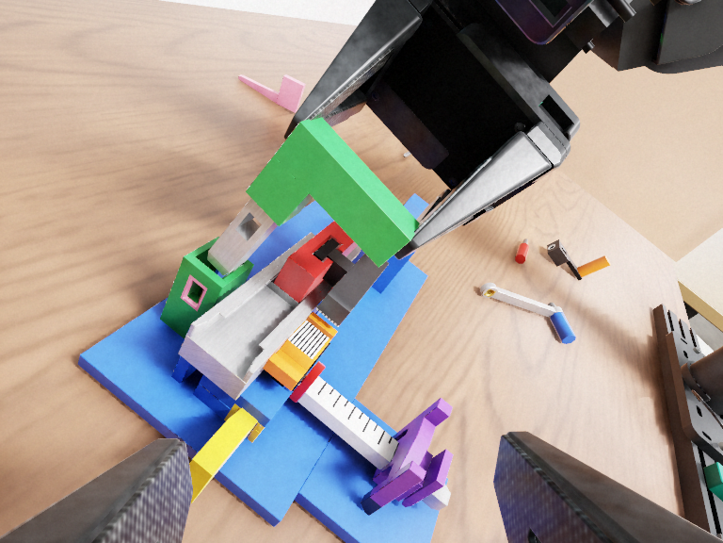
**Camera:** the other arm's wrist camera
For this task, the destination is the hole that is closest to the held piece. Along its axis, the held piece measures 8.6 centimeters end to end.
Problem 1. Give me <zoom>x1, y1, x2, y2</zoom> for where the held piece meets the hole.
<zoom>130, 160, 300, 330</zoom>
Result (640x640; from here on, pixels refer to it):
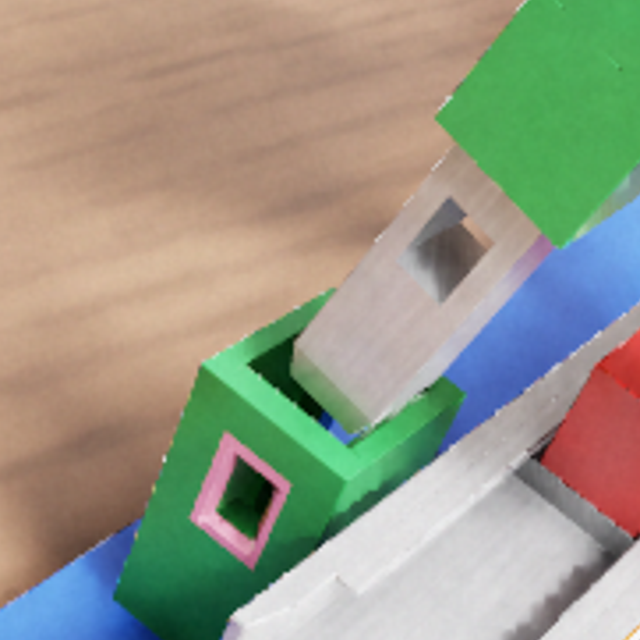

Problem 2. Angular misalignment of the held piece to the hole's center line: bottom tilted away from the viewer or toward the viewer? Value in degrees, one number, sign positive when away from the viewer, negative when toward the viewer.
1

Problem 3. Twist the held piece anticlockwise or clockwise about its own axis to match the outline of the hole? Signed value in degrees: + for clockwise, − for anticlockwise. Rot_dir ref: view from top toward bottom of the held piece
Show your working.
Across its bottom, its midline runs from [312, 355] to [376, 421]
Matched to the hole, that would run from [313, 355] to [375, 421]
So it's rolled about 1° anticlockwise
Answer: 1

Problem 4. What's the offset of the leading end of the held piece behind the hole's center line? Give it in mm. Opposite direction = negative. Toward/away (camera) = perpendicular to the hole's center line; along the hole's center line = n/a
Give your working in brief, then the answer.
Bottom at [344, 388], hole at [340, 378]
Gap along the axis ≈ 1.8 mm
Pushed straight in, it lands at [340, 397]
Its miss has a component of 17.8 px toward the viewer
Scale that way ≈ 5.32 px/mm
Offset = 17.8 / 5.32 = 3.3 mm
Answer: -3.3
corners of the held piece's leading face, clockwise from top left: [284, 373], [339, 338], [401, 402], [349, 440]
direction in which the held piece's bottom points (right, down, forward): [-0.64, 0.55, 0.53]
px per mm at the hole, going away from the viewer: 5.3
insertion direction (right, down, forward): [-0.49, 0.65, 0.58]
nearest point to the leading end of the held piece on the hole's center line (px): [344, 369]
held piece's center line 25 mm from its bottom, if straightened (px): [407, 250]
